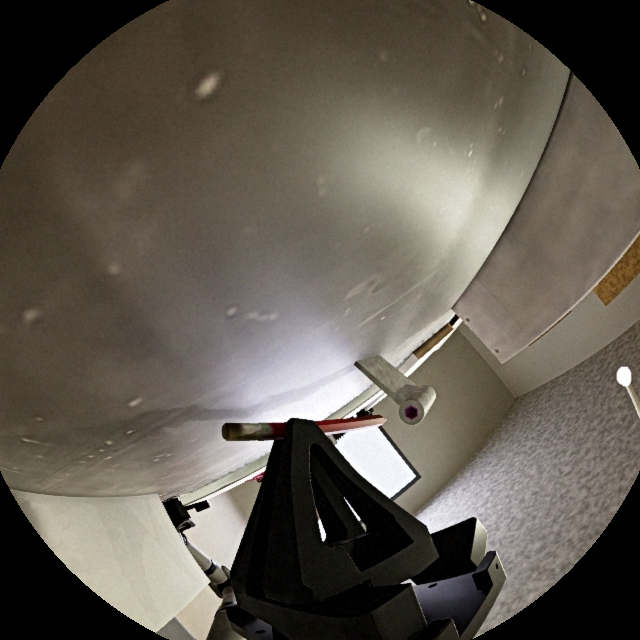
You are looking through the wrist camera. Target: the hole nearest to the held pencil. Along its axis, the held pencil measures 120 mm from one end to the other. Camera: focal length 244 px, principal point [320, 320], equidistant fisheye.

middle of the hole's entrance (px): [411, 412]
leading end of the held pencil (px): [386, 419]
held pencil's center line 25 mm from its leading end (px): [367, 422]
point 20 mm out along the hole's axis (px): [403, 421]
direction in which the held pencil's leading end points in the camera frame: [0.72, 0.23, 0.65]
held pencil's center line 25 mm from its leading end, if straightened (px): [372, 431]
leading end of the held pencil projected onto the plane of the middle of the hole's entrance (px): [395, 410]
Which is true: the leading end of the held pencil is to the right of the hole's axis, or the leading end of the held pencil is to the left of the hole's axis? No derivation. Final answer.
left
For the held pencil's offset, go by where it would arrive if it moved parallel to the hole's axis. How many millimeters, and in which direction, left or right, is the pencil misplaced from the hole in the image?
13 mm, left
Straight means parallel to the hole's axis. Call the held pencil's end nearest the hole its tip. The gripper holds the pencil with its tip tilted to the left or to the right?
The tip is tilted to the right.
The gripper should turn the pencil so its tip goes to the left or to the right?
So the tip goes to the left.
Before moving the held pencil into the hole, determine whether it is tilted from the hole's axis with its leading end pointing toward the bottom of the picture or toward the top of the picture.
down
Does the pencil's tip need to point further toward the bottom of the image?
No
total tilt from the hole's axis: 16.8 deg
